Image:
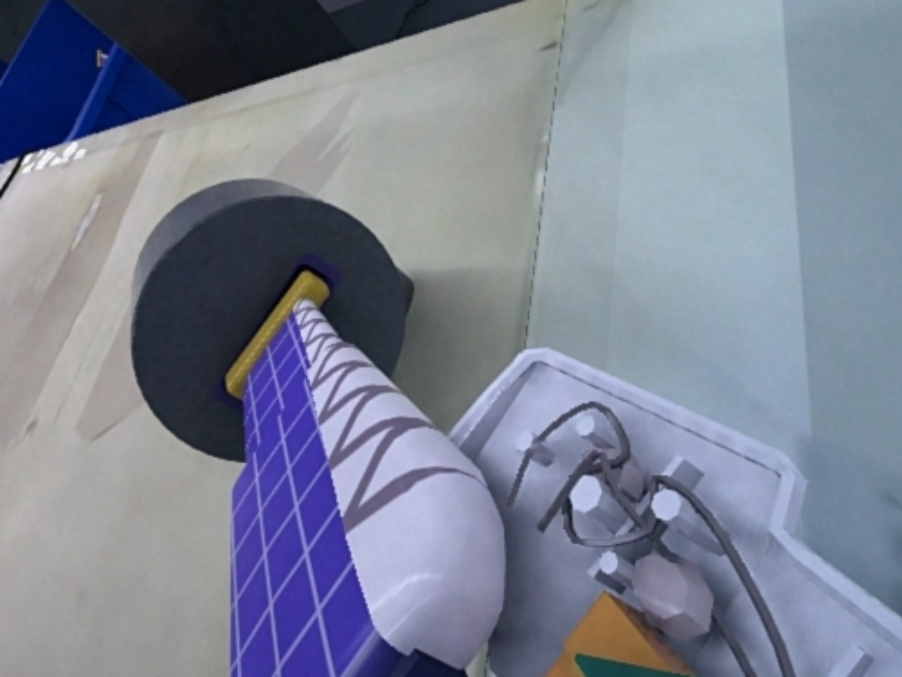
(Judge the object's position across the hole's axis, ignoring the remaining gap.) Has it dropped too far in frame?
No
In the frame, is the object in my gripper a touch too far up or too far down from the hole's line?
up
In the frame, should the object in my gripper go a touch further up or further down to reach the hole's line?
down
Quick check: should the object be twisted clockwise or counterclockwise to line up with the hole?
counterclockwise
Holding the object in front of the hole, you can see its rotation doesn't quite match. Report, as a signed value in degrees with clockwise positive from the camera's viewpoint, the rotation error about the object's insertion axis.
+2 degrees
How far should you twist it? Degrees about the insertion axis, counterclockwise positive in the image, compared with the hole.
+2
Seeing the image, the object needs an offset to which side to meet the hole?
The right
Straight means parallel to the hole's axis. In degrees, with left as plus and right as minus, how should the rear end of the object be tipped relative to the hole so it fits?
-6°
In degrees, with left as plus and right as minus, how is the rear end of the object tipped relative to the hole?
+6°
